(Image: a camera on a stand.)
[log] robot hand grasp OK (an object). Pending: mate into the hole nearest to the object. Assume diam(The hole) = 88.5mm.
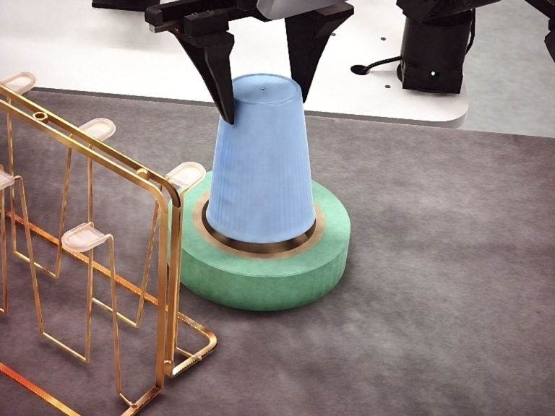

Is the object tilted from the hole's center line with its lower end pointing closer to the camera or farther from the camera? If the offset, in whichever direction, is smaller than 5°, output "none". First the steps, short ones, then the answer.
If it were straight, the object would be seen about 53° from end-on
It's seen about 60° from end-on
Its tail end leans 60 - 53 = 7° farther from the camera, so its lower end points closer to the camera
Answer: Closer
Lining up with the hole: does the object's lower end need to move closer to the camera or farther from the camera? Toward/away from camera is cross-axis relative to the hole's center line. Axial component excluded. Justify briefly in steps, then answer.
Lower end at x=260, y=215, hole at x=258, y=218
Gap along the axis ≈ 5.9 mm
Pushed straight in, it lands at x=260, y=221
Its miss has a component of 3.0 px closer to the camera
Scale that way ≈ 0.78 px/mm
Offset = 3.0 / 0.78 = 3.8 mm
Answer: Farther
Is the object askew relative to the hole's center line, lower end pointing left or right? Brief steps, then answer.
Lower end at x=260, y=215
50 mm back along its center line: x=261, y=157
If it were straight, that would be at x=266, y=161
The difference has a component of 5.0 px left
At about 1.34 px/mm, that's 5.0 / 1.34 = 3.7 mm
Its tail end leans asin(3.7 / 50) = 4° that way, so its lower end points right
Answer: Right
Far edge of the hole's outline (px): x=262, y=185
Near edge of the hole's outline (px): x=255, y=253
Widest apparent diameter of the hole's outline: 115 px
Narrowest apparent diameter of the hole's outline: 69 px
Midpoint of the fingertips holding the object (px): x=265, y=113
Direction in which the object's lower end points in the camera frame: [-0.02, 0.87, 0.50]
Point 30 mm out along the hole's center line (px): x=262, y=186
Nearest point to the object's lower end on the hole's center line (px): x=259, y=211
